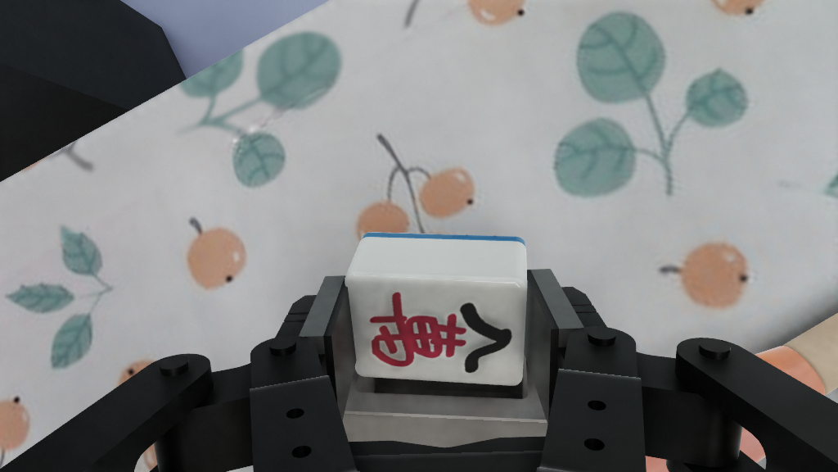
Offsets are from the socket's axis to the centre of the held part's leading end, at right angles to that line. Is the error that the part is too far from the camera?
Yes

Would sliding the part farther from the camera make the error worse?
Yes

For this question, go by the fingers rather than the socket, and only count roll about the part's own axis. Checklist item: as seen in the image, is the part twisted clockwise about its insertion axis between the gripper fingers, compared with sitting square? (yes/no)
Yes

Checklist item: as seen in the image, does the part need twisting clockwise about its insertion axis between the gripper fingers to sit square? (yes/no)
No

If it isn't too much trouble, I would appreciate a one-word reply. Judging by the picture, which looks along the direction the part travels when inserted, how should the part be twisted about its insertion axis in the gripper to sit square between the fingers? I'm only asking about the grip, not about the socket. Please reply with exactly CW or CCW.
CCW
